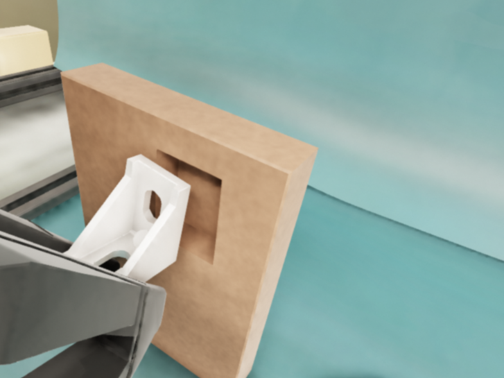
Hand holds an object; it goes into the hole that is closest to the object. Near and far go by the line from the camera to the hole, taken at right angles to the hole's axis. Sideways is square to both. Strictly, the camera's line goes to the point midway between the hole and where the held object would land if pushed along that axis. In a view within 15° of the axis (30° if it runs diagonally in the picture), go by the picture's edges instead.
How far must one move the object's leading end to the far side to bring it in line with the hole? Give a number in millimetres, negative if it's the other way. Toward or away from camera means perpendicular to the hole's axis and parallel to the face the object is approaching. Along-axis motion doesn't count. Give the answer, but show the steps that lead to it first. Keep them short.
Leading end at (158, 209), hole at (185, 209)
Gap along the axis ≈ 3.1 mm
Pushed straight in, it lands at (165, 204)
Its miss has a component of 13.2 px to the far side
Scale that way ≈ 2.12 px/mm
Offset = 13.2 / 2.12 = 6.2 mm
=> -6.2
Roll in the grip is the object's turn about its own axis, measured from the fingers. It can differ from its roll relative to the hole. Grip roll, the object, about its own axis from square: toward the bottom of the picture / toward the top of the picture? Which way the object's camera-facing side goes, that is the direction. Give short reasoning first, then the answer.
Across its leading end, its midline runs from (133, 193) to (183, 226)
Square in the fingers, that would run from (133, 199) to (184, 220)
So it's rolled about 13° toward the bottom of the picture
=> Down
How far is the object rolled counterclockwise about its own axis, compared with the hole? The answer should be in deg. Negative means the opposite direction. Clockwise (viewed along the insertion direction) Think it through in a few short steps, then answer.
Across its leading end, its midline runs from (133, 193) to (183, 226)
Matched to the hole, that would run from (133, 195) to (184, 224)
So it's rolled about 5° clockwise
=> -5
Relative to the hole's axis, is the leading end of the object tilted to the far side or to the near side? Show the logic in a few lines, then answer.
If it were straight, the object would be seen about 54° from end-on
It's seen about 51° from end-on
Its tail end leans 54 - 51 = 3° to the near side, so its leading end points to the far side
=> Far side
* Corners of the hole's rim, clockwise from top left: (154, 147), (224, 180), (212, 265), (155, 232)
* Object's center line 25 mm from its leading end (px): (85, 247)
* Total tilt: 6°
